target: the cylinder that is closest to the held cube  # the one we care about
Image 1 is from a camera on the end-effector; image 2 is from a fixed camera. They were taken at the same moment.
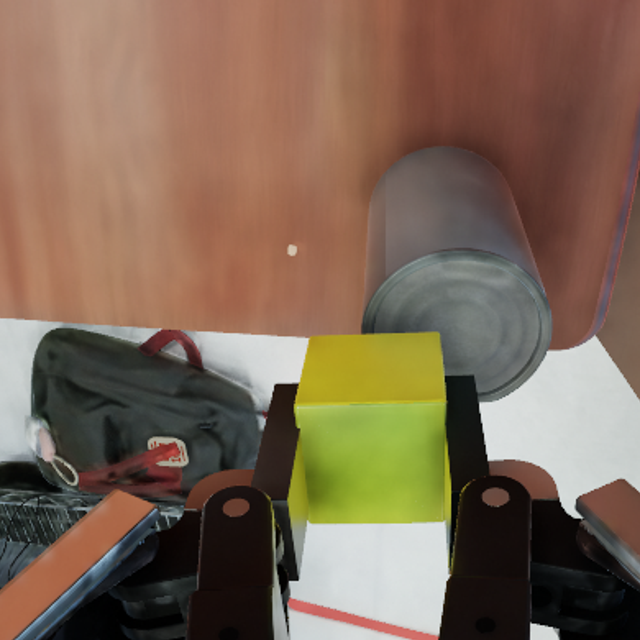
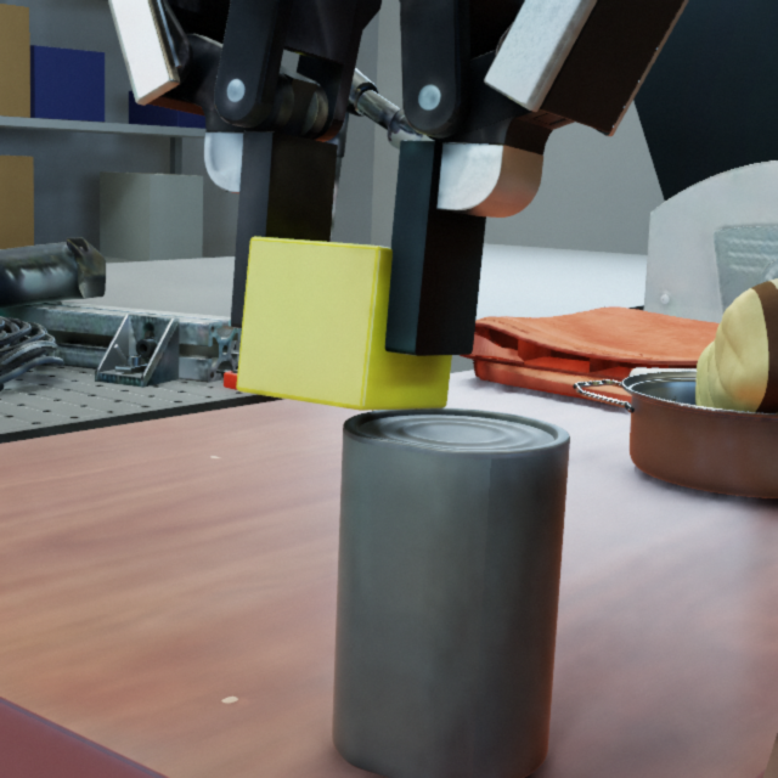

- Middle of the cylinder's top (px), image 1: [457, 333]
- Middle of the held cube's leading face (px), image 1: [377, 391]
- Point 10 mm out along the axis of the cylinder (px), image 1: [460, 360]
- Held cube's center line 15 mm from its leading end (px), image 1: [375, 428]
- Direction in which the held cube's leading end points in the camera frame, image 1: [0.08, -0.43, 0.90]
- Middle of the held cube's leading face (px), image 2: [343, 400]
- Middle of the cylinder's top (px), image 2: [456, 432]
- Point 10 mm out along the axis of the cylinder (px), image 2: [458, 380]
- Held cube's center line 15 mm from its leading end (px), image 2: [351, 321]
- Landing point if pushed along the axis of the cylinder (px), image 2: [342, 426]
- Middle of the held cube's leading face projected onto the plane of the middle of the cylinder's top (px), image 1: [377, 377]

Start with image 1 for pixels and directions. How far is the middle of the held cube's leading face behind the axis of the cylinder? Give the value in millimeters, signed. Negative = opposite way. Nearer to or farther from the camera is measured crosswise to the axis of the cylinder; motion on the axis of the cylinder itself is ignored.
11

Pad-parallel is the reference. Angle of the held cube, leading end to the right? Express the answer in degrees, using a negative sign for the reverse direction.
1

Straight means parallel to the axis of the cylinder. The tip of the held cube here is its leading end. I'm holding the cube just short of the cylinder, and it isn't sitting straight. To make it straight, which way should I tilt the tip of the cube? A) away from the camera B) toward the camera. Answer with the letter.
B

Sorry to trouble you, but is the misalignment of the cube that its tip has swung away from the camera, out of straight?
Yes

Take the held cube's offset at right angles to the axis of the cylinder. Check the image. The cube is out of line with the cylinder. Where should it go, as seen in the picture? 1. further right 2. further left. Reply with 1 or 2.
1

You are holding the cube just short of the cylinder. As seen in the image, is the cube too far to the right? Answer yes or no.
No
